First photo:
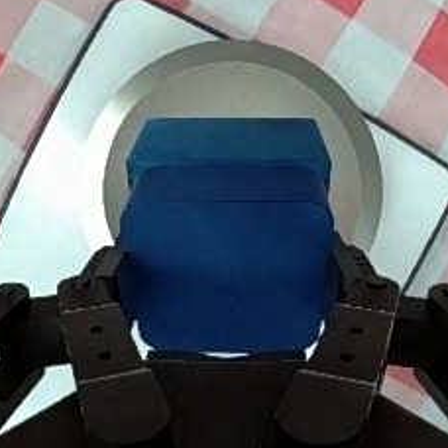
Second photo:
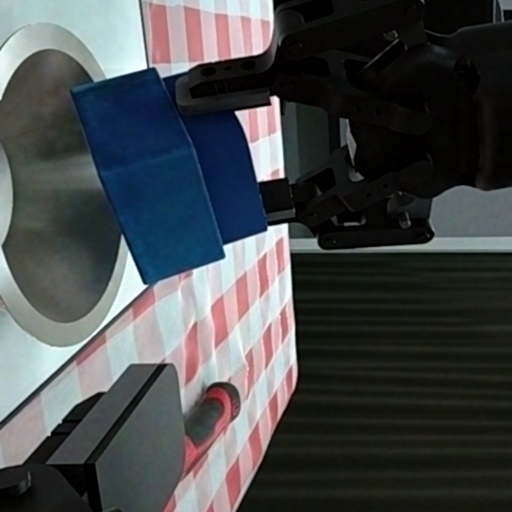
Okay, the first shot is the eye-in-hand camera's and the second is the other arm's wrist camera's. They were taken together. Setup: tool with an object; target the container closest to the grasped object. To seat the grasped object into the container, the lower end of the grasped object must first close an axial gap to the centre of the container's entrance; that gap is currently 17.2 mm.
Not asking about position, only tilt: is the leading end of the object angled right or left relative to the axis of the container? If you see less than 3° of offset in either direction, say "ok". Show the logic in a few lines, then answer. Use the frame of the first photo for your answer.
Leading end at (231, 191)
50 mm back along its center line: (228, 269)
If it were straight, that would be at (229, 195)
The difference has a component of 1.8 px left
At about 3.3 px/mm, that's 1.8 / 3.3 = 0.5 mm
Its tail end leans asin(0.5 / 50) = 1° that way, so its leading end points right
=> ok
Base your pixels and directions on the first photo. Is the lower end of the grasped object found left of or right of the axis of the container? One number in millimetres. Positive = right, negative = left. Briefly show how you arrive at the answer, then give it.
Leading end at (231, 191), container at (231, 191)
Gap along the axis ≈ 17.2 mm
Pushed straight in, it lands at (231, 190)
Its miss has a component of 0.5 px right
Scale that way ≈ 2.3 px/mm
Offset = 0.5 / 2.3 = 0.2 mm
=> 0.2
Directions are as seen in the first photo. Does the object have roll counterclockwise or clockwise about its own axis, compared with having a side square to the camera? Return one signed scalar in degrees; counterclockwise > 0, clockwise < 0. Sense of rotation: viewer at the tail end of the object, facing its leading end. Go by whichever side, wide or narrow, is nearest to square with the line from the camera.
2
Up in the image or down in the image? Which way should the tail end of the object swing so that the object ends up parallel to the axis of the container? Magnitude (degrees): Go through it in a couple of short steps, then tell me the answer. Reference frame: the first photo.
Leading end at (231, 191)
50 mm back along its center line: (228, 269)
If it were straight, that would be at (229, 195)
The difference has a component of 76.5 px down in the image
At about 3.28 px/mm, that's 76.5 / 3.28 = 23.3 mm
Its tail end leans asin(23.3 / 50) = 28° that way, so its leading end points up in the image
=> 28° up
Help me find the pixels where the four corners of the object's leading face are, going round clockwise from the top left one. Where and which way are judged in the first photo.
(145, 117), (316, 117), (305, 255), (159, 254)
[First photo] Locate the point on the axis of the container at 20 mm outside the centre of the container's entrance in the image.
(230, 193)
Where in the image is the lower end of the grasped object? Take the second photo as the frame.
(106, 189)
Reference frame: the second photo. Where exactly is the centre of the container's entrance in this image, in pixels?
(68, 188)
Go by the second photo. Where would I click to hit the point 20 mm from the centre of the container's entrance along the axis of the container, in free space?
(113, 188)
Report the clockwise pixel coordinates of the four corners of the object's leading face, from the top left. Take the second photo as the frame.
(68, 87), (114, 199), (144, 288), (97, 175)
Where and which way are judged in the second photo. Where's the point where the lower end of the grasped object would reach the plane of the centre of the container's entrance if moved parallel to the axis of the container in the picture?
(67, 189)
